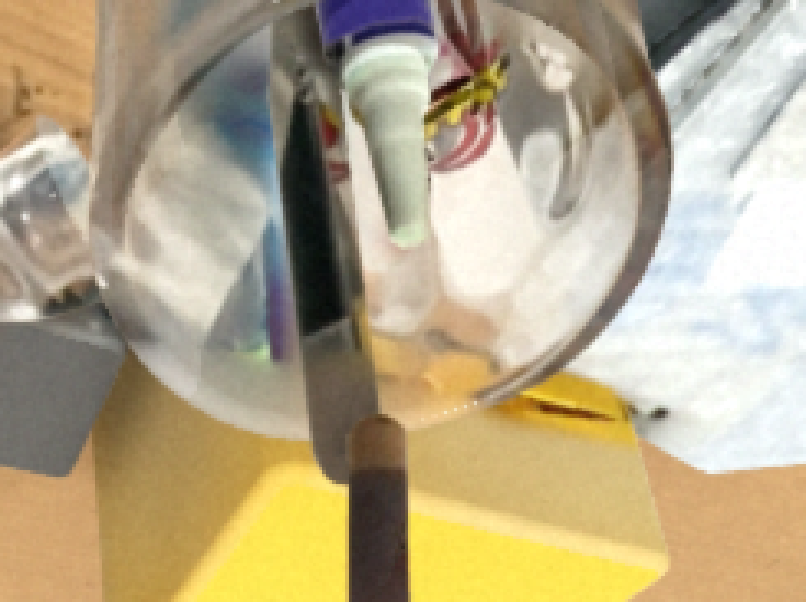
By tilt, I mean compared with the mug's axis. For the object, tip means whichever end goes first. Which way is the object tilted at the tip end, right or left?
Right
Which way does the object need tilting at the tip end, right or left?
Left
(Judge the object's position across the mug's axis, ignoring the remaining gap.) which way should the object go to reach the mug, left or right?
right
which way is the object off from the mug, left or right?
left
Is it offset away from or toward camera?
Away
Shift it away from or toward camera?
Toward
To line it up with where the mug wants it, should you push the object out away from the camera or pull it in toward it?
Pull in
